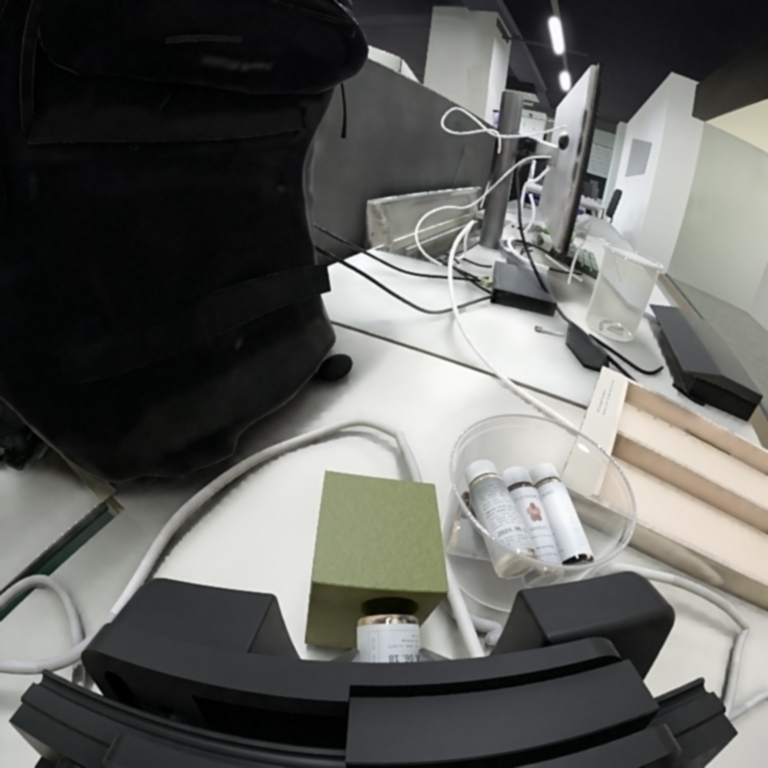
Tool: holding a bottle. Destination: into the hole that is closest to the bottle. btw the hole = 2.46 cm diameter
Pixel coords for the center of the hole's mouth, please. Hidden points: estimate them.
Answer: [389, 608]
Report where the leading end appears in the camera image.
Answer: [387, 618]
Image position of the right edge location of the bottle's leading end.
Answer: [417, 616]
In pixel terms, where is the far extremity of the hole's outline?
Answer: [389, 618]
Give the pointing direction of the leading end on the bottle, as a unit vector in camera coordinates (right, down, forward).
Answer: [-0.03, -0.74, 0.67]
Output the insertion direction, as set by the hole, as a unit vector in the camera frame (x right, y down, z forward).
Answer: [-0.01, -0.57, 0.82]
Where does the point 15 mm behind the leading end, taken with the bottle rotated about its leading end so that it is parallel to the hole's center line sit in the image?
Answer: [388, 652]
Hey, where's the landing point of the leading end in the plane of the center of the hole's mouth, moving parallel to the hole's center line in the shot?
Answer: [387, 605]
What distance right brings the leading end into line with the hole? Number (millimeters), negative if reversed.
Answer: 0.7
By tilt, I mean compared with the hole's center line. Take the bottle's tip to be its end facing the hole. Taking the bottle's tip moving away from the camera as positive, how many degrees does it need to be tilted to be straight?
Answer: 13.3°
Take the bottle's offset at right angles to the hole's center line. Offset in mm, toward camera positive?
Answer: 3.6 mm
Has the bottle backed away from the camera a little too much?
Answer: No
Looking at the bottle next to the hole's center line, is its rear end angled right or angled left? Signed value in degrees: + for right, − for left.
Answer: 0.9
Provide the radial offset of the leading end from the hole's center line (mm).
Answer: 3.7 mm
